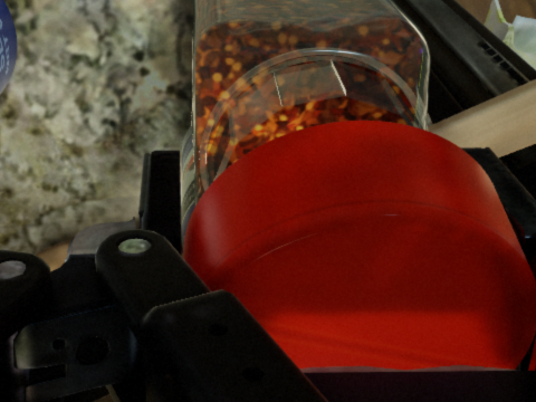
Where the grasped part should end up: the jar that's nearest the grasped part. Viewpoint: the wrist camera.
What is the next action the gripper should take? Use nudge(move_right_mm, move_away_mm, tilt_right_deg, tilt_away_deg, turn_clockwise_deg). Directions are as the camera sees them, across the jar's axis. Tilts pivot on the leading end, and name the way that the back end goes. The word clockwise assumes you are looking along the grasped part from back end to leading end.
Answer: nudge(0.3, 5.6, 4, -11, 0)
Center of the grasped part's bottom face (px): [339, 250]
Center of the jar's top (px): [326, 200]
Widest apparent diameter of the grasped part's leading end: 321 px
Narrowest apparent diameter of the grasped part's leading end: 226 px
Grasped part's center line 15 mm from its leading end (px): [352, 313]
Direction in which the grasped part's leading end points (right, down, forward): [-0.01, -0.65, 0.76]
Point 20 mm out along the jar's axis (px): [341, 250]
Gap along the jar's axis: 28.2 mm
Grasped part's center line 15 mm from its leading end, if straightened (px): [354, 298]
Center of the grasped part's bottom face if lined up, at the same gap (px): [348, 274]
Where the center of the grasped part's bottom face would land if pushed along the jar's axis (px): [318, 179]
